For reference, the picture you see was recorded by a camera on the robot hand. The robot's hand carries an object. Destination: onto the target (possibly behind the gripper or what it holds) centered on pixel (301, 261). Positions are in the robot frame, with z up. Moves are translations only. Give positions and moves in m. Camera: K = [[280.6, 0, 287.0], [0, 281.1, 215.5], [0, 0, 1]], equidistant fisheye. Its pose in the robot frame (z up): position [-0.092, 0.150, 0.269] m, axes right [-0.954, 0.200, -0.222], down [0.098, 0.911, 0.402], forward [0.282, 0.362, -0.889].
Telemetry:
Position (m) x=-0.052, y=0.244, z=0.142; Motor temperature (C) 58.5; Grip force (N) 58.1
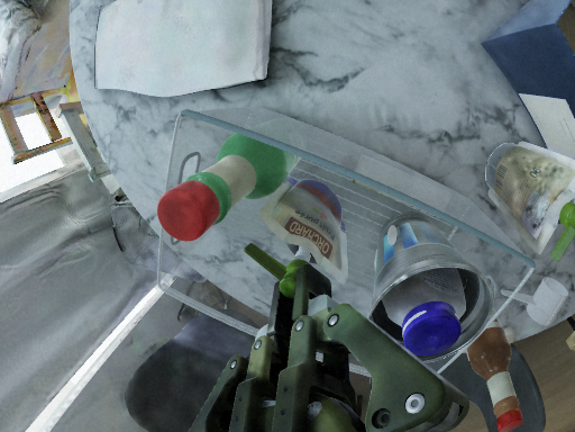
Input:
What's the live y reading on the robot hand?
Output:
0.244 m
